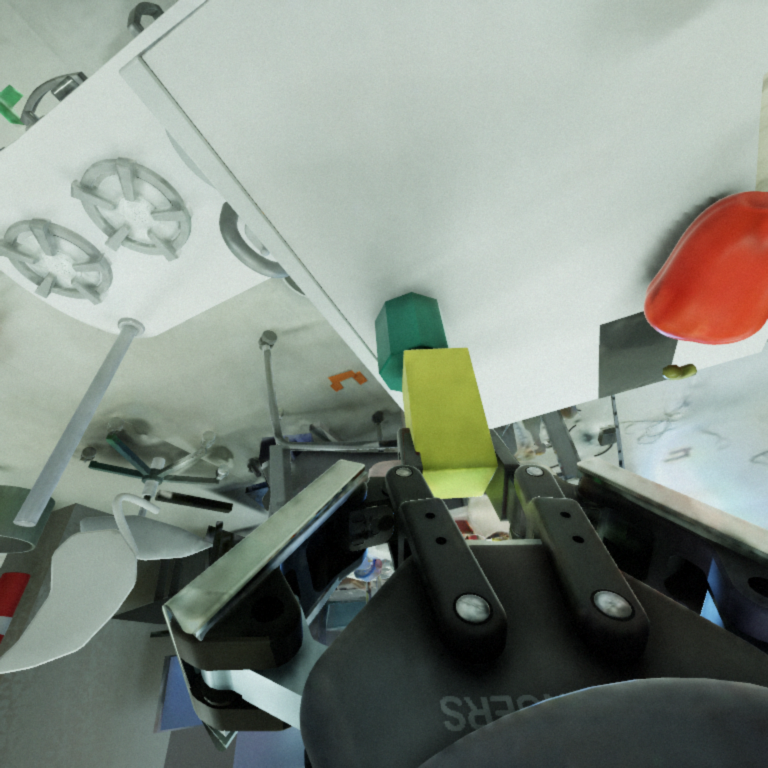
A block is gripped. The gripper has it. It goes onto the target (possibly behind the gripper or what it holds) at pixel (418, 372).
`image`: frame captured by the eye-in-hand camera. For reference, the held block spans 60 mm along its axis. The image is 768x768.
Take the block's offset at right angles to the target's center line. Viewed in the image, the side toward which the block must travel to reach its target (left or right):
Left
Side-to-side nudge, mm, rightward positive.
-7.5 mm
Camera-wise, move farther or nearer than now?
Farther
